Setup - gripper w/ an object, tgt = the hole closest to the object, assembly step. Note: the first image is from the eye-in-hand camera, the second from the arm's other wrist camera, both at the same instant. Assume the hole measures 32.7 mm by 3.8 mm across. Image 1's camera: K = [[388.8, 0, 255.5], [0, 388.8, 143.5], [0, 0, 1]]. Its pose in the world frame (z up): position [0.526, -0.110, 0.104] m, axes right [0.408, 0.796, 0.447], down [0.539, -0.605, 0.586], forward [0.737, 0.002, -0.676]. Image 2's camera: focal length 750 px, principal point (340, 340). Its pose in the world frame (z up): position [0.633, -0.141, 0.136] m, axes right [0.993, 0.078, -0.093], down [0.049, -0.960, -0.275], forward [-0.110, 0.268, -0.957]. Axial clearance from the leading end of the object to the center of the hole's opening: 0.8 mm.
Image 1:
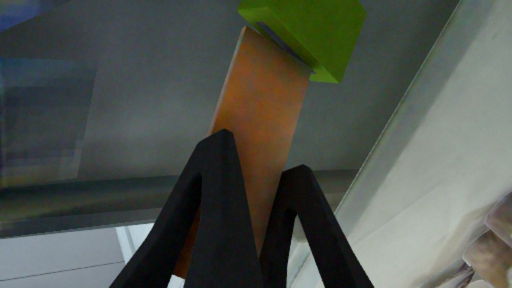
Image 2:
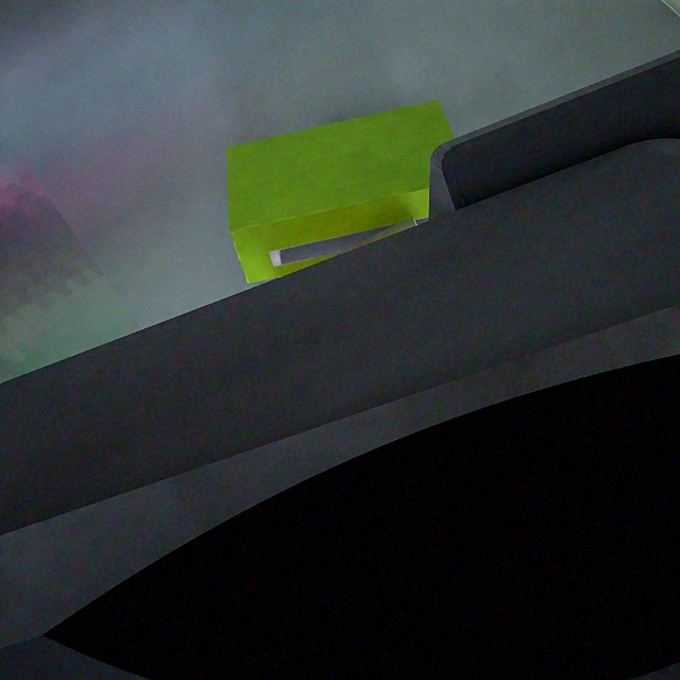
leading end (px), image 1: (278, 48)
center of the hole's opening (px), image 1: (288, 50)
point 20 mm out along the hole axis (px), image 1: (268, 98)
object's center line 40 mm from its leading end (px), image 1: (248, 148)
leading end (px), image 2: (346, 255)
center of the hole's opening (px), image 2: (355, 240)
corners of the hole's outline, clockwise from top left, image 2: (277, 250), (431, 216), (433, 231), (281, 264)
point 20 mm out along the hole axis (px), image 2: (369, 304)
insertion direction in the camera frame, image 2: [-0.12, -0.70, 0.70]
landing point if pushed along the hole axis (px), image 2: (346, 252)
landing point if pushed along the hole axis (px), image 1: (279, 46)
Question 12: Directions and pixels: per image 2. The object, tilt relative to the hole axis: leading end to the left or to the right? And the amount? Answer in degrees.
right, 0.2°
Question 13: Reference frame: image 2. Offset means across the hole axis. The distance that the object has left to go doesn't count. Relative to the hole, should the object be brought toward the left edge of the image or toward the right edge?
It should be brought toward the right edge.
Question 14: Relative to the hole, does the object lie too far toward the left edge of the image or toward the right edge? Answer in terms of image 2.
It lies too far toward the left edge.
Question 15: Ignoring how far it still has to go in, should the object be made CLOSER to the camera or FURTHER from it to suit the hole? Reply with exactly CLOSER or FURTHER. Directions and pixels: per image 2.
CLOSER
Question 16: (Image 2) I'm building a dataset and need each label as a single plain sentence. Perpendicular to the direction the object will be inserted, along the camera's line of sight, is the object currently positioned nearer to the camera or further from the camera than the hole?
It is positioned further from the camera.
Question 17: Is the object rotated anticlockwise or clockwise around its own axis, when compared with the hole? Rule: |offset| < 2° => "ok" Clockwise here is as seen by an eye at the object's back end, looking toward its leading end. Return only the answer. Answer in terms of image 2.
anticlockwise
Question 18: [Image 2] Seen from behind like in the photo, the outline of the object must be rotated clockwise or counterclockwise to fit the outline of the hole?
clockwise
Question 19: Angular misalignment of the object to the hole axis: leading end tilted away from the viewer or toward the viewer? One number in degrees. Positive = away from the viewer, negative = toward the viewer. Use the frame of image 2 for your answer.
7.6
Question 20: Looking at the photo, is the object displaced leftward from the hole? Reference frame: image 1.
Yes
